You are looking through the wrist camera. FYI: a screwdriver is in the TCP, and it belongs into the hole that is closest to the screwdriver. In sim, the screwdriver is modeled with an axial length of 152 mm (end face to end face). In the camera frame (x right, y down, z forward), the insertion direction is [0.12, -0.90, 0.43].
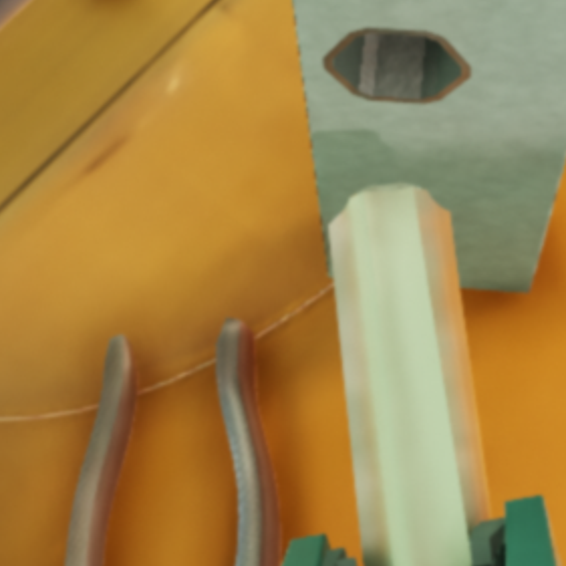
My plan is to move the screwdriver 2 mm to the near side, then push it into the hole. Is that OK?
No. Swing the screwdriver's back end 10 degrees left and 12 degrees to the far side, pivoting on its leading end. Then make that move, and push it straight in.
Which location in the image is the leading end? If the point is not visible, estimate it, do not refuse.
(387, 204)
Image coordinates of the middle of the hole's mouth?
(396, 67)
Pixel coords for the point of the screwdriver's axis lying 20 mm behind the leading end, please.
(405, 336)
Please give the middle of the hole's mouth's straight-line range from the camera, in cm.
16.9 cm
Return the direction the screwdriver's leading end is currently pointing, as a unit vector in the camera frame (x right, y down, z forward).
[-0.06, -0.79, 0.61]
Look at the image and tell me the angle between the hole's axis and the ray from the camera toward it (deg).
59 degrees
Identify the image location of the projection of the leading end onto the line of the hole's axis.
(384, 199)
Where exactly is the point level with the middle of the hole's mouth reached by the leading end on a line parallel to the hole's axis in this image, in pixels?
(398, 74)
